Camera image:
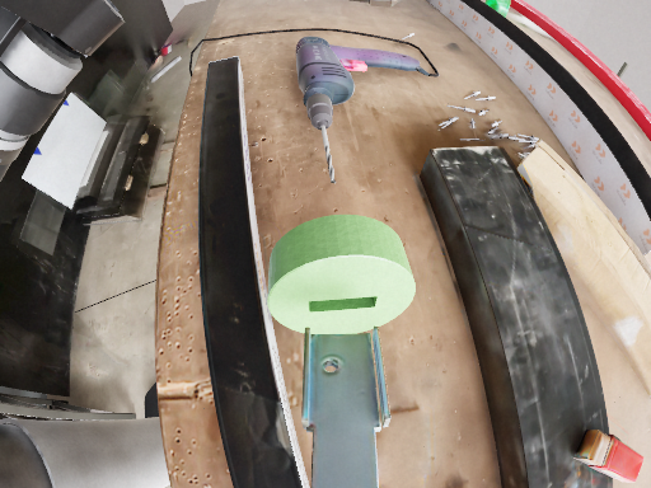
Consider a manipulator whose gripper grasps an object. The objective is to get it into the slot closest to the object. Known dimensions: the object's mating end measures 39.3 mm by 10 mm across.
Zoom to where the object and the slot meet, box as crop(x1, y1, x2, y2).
crop(130, 148, 470, 488)
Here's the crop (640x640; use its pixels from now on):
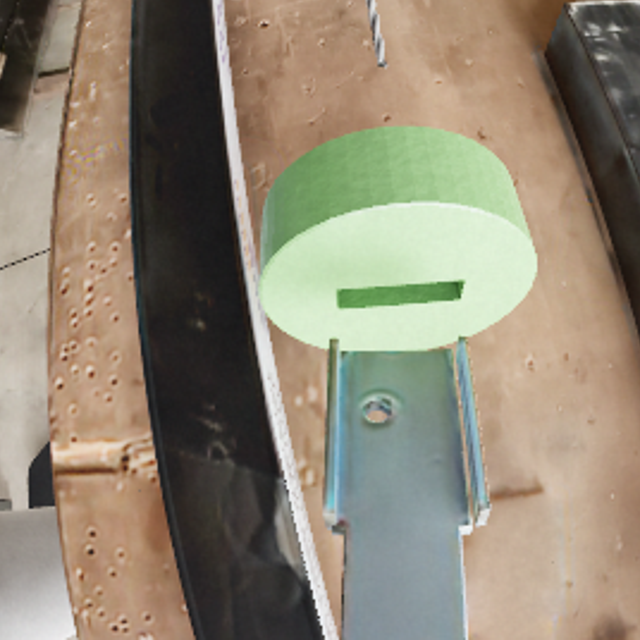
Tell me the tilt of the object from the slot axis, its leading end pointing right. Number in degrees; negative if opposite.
3.2
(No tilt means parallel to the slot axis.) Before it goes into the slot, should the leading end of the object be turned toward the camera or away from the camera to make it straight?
toward
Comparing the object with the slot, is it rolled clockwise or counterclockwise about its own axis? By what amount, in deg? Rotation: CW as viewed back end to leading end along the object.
counterclockwise, 1.3°
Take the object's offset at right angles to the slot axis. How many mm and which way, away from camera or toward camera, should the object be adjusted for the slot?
11.8 mm away from the camera.
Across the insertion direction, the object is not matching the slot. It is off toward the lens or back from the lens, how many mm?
Toward the lens, 11.8 mm.
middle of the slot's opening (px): (400, 295)
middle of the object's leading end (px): (397, 346)
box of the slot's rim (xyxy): [335, 279, 465, 309]
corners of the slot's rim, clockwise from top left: (335, 289), (465, 279), (460, 299), (337, 309)
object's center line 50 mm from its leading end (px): (403, 504)
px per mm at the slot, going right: 3.0
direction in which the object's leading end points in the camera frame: [0.01, -0.55, 0.83]
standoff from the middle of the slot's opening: 24.1 mm
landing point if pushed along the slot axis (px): (389, 277)
